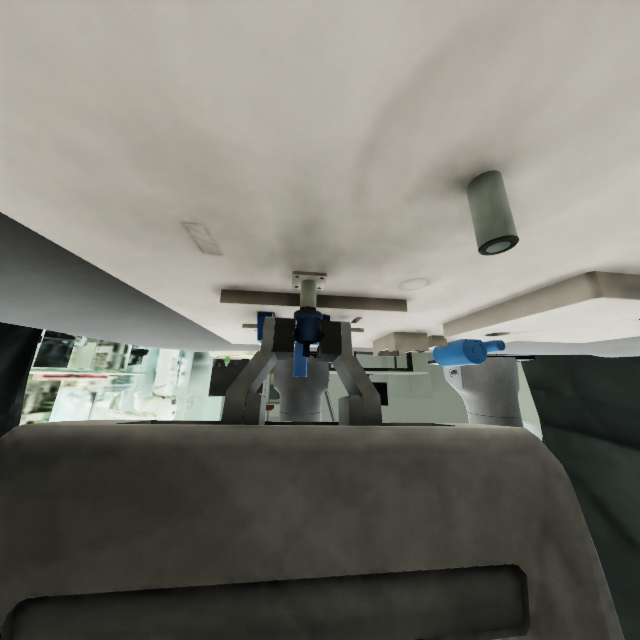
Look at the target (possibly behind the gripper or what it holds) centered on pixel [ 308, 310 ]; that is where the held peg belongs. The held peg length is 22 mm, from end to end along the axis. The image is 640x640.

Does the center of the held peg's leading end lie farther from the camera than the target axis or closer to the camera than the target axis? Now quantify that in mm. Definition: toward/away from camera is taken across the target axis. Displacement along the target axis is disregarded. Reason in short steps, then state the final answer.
Leading end at [308, 313], target at [308, 310]
Gap along the axis ≈ 1.5 mm
Pushed straight on, it lands at [308, 310]
Its miss has a component of 0.3 px farther from the camera
Scale that way ≈ 0.6 px/mm
Offset = 0.3 / 0.6 = 0.5 mm
Answer: farther, 0.5 mm
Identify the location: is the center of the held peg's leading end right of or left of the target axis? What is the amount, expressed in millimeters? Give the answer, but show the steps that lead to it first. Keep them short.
Leading end at [308, 313], target at [308, 310]
Gap along the axis ≈ 1.5 mm
Pushed straight on, it lands at [308, 310]
Its miss has a component of 0.3 px right
Scale that way ≈ 1.97 px/mm
Offset = 0.3 / 1.97 = 0.2 mm
Answer: right, 0.2 mm
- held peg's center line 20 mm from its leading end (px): [306, 352]
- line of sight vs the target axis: 72°
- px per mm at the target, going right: 2.0
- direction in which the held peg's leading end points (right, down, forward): [0.04, -0.97, 0.23]
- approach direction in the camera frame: [0.01, -0.97, 0.26]
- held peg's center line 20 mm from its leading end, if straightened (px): [307, 352]
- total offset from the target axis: 0.6 mm
